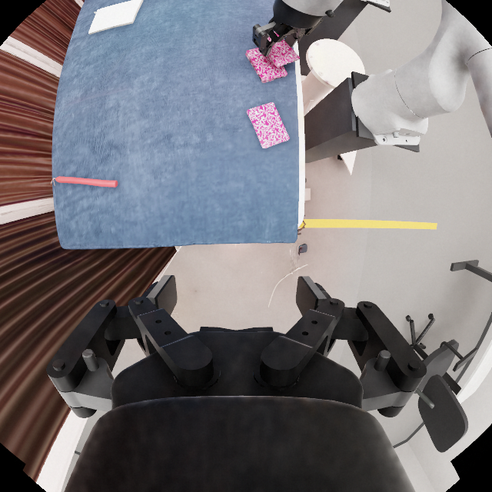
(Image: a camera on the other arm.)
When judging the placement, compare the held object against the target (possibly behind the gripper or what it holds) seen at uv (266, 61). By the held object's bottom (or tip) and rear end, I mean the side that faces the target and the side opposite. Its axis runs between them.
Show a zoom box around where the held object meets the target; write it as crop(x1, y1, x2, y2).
crop(210, 10, 320, 120)
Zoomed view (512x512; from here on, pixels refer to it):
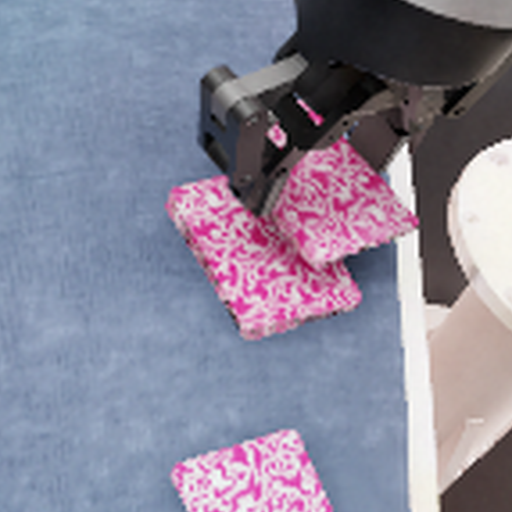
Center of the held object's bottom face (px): [308, 181]
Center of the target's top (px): [265, 241]
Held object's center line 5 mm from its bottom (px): [311, 175]
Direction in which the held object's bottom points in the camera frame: [-0.10, -0.23, 0.97]
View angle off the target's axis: 34 degrees

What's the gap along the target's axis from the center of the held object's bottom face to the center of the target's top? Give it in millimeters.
Unclear from this far: probably 0 to 43 mm. A closer look would settle it.
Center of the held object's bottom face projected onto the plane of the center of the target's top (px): [299, 208]
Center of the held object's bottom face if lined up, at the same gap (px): [272, 214]

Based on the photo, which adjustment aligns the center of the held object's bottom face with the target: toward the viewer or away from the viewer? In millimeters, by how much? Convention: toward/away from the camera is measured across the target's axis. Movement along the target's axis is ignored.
25.6 mm toward

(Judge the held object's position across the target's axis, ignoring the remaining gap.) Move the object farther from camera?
No

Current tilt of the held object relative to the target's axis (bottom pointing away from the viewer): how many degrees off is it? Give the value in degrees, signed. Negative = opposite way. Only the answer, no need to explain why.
-2

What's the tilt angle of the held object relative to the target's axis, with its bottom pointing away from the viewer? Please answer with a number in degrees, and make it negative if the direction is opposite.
-2

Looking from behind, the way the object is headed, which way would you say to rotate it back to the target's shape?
Clockwise.

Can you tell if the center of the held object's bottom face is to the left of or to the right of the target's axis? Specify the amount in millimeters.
10.3 mm right

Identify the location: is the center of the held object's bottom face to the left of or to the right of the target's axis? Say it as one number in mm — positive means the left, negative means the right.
-10.3
